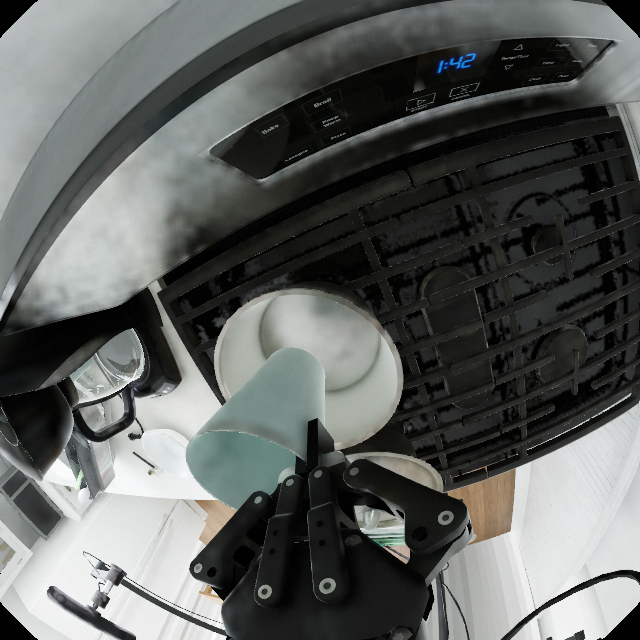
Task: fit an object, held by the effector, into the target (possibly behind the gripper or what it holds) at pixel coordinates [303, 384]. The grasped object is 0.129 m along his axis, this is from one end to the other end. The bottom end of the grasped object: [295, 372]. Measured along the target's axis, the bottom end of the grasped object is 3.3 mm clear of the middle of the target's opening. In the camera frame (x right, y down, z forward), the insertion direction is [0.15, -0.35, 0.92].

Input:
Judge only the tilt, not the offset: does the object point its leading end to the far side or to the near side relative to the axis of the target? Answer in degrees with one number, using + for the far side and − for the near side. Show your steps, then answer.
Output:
If it were straight, the object would be seen about 34° from end-on
It's seen about 34° from end-on
Its tail end leans 34 - 34 = 0°
Answer: 0
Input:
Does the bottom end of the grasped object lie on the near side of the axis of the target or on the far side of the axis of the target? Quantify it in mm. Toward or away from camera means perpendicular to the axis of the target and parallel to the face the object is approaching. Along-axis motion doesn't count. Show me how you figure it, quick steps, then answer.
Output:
Leading end at [295, 372], target at [303, 384]
Gap along the axis ≈ 3.3 mm
Pushed straight in, it lands at [296, 370]
Its miss has a component of 9.6 px to the near side
Scale that way ≈ 0.86 px/mm
Offset = 9.6 / 0.86 = 11.2 mm
Answer: Near side, 11.2 mm
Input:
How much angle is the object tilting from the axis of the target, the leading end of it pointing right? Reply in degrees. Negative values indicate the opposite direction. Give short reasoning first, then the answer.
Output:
Leading end at [295, 372]
50 mm back along its center line: [282, 404]
If it were straight, that would be at [281, 404]
The difference has a component of 0.6 px right
At about 1.26 px/mm, that's 0.6 / 1.26 = 0.5 mm
Its tail end leans asin(0.5 / 50) = 1° that way, so its leading end points left
Answer: -1
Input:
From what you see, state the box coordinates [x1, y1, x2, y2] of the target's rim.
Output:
[219, 294, 397, 449]
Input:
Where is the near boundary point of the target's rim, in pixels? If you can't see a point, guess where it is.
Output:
[336, 301]
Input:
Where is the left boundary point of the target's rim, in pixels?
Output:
[220, 349]
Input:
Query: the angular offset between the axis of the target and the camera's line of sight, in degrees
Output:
35°
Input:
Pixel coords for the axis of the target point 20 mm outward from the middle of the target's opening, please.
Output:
[299, 395]
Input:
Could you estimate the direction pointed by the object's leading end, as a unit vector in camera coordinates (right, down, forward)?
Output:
[0.14, -0.37, 0.92]
